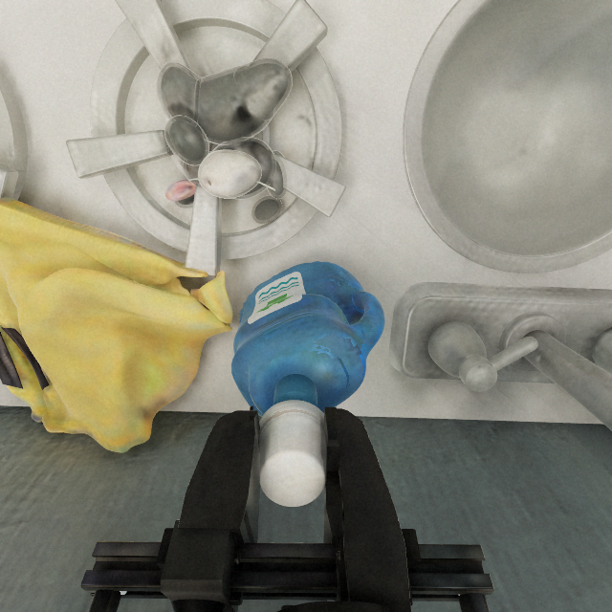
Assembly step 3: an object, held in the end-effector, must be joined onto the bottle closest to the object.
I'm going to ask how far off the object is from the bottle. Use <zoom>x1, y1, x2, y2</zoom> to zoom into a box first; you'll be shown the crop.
<zoom>190, 340, 360, 510</zoom>
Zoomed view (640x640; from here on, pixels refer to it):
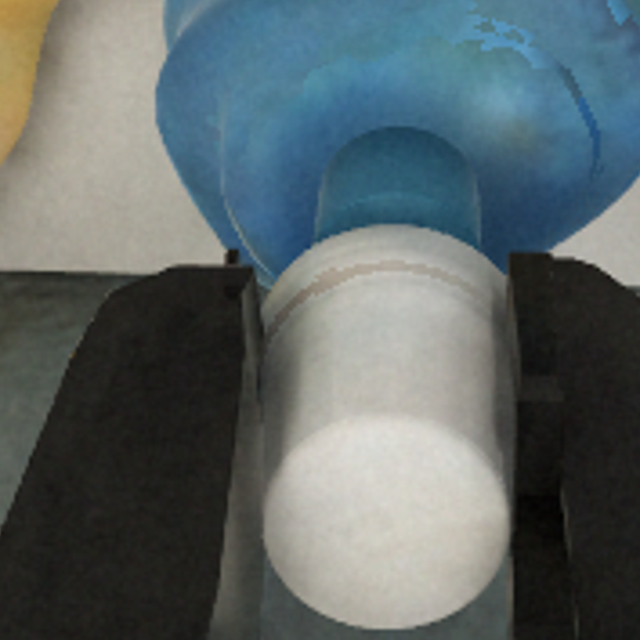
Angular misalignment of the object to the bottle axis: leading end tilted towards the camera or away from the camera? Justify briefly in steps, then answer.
If it were straight, the object would be seen about 37° from end-on
It's seen about 33° from end-on
Its back end leans 37 - 33 = 4° towards the camera, so its leading end points away from the camera
Final answer: Away
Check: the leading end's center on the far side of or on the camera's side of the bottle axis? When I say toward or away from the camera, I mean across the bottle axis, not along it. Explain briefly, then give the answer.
Leading end at (392, 346), bottle at (396, 269)
Gap along the axis ≈ 1.5 mm
Pushed straight on, it lands at (393, 336)
Its miss has a component of 67.4 px away from the camera
Scale that way ≈ 9.43 px/mm
Offset = 67.4 / 9.43 = 7.1 mm
Final answer: Far side
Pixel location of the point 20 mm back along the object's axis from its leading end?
(388, 493)
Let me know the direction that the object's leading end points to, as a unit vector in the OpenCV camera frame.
[-0.01, -0.25, 0.97]
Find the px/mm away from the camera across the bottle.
9.6
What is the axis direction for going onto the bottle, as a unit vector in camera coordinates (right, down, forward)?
[0.00, -0.32, 0.95]
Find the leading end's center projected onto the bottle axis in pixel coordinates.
(396, 278)
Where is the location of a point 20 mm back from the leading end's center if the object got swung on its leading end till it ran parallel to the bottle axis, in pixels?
(385, 508)
